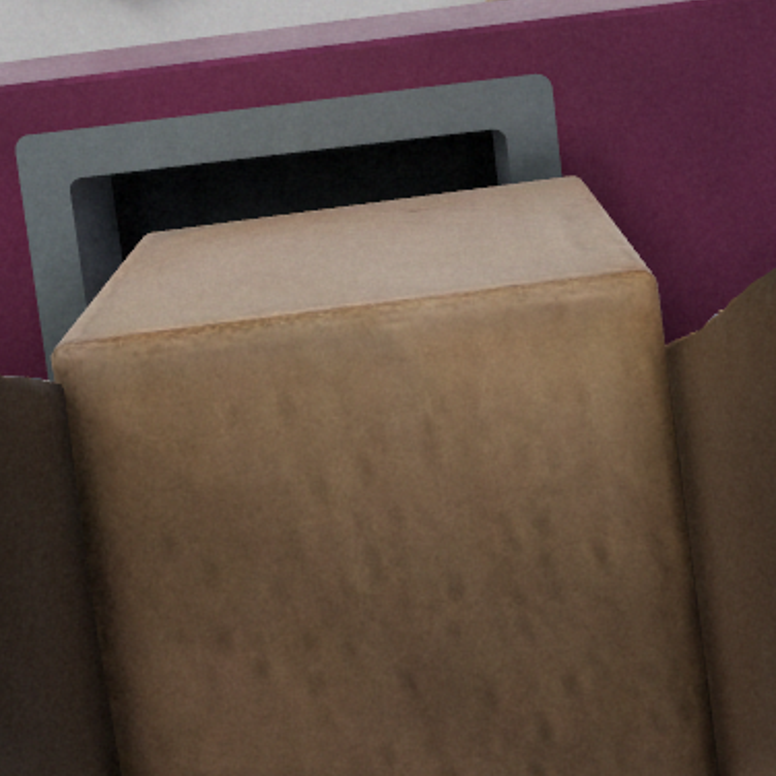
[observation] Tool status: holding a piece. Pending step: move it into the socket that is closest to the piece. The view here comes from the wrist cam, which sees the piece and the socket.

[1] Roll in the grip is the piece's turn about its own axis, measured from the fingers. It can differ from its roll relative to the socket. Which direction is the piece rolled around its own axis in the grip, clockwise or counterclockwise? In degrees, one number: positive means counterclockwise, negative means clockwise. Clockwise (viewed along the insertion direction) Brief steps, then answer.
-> Across its leading end, its midline runs from (174, 440) to (610, 387)
Square in the fingers, that would run from (174, 436) to (610, 391)
So it's rolled about 1° counterclockwise
=> 1
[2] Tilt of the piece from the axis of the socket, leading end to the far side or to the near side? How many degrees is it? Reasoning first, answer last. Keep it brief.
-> If it were straight, the piece would be seen about 17° from end-on
It's seen about 18° from end-on
Its tail end leans 18 - 17 = 1° to the far side, so its leading end points to the near side
=> near side, 1°
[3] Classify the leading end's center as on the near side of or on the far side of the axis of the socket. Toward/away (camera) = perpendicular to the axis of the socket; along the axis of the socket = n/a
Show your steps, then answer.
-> Leading end at (389, 414), socket at (310, 365)
Gap along the axis ≈ 4.6 mm
Pushed straight in, it lands at (388, 395)
Its miss has a component of 23.6 px to the far side
Scale that way ≈ 13.5 px/mm
Offset = 23.6 / 13.5 = 1.7 mm
=> far side
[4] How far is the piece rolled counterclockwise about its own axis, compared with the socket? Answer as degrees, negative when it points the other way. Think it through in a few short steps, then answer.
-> Across its leading end, its midline runs from (174, 440) to (610, 387)
Matched to the socket, that would run from (174, 435) to (610, 392)
So it's rolled about 1° counterclockwise
=> 1
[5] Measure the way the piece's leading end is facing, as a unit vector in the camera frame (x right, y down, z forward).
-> [0.09, -0.12, 0.99]
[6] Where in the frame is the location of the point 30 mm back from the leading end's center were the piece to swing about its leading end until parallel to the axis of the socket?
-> (392, 593)
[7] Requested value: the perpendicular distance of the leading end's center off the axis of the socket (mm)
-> 6.0 mm
